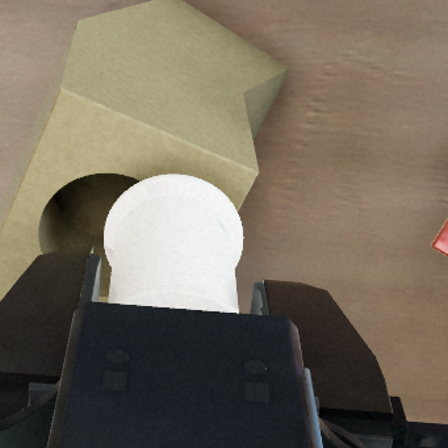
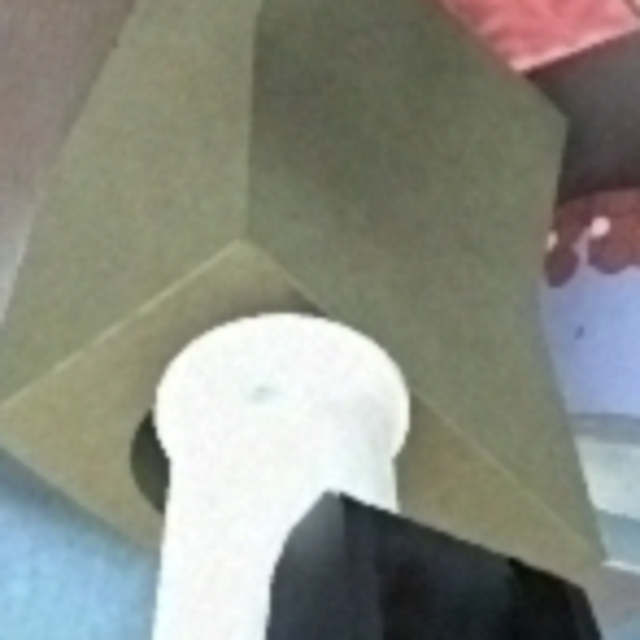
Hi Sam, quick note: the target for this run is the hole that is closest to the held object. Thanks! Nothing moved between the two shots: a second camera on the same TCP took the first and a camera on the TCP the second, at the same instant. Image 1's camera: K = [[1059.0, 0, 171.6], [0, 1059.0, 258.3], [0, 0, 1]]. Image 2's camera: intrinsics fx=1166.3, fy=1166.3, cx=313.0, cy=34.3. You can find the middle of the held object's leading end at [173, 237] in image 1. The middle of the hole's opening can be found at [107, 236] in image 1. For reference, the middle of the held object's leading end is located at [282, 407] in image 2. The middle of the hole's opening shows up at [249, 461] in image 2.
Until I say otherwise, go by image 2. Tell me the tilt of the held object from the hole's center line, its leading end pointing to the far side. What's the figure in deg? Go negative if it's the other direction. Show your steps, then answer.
If it were straight, the held object would be seen about 46° from end-on
It's seen about 47° from end-on
Its tail end leans 47 - 46 = 1° to the far side, so its leading end points to the near side
So: -1

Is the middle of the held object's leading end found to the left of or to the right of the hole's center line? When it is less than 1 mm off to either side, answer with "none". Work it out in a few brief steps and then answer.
Leading end at [282, 407], hole at [249, 461]
Gap along the axis ≈ 4.3 mm
Pushed straight in, it lands at [282, 381]
Its miss has a component of 31.7 px right
Scale that way ≈ 7.91 px/mm
Offset = 31.7 / 7.91 = 4.0 mm
So: right

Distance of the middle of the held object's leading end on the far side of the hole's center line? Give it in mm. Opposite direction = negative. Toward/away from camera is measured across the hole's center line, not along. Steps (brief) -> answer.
Image 2: leading end at [282, 407], hole at [249, 461]
Image 1: leading end at [173, 237], hole at [107, 236]
Let g be the gap along the axis, d the offset away from image 2's camera, and s the offset to the right in image 2
s ≈ 4.0 mm
In image 2 it looks -6.2 mm out along the axis: 0.75 g + 0.66 d - 0.01 s = -6.2
In image 1 it looks 14.3 mm across the axis (right is positive): -0.86 d + 0.5 s = 14.3
Solving: g = 4.4 mm, d = -14.3 mm
So: -14.3
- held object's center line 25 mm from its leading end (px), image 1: [173, 294]
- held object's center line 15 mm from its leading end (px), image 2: [282, 513]
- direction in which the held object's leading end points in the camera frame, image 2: [-0.02, -0.49, 0.87]
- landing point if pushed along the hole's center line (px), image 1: [173, 228]
